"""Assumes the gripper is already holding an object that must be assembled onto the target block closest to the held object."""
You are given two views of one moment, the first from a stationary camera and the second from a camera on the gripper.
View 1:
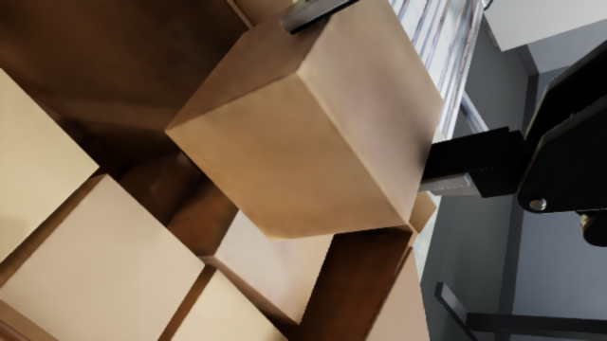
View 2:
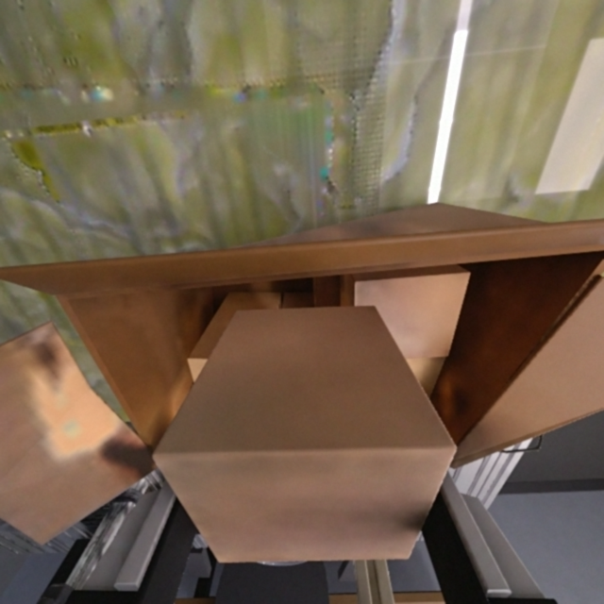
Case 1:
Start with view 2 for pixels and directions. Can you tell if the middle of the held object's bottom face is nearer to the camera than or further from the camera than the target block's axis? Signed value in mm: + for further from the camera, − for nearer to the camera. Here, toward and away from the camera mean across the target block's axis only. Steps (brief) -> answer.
View 2: leading end at [308, 359], target block at [328, 287]
View 1: leading end at [256, 135], target block at [164, 199]
Let g be the gap along the axis, d the offset away from view 2's camera, and s the offset to the right in view 2
s ≈ -18.0 mm
In view 2 it looks 30.5 mm out along the axis: 0.43 g + 0.9 d + 0.1 s = 30.5
In view 1 it looks 37.3 mm out along the axis: 0.52 g - 0.6 d + 0.61 s = 37.3
Solving: g = 86.5 mm, d = -5.5 mm
Answer: -5.5
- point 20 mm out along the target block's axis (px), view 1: [186, 195]
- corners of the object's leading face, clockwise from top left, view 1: [243, 33], [324, 140], [270, 242], [160, 129]
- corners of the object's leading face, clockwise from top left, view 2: [235, 309], [377, 304], [365, 399], [254, 402]
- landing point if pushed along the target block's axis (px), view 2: [305, 284]
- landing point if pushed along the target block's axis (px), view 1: [142, 170]
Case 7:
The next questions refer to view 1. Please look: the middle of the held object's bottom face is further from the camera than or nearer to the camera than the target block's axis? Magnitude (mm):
nearer, 7.7 mm
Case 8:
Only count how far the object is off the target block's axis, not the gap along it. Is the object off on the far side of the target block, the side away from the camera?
No
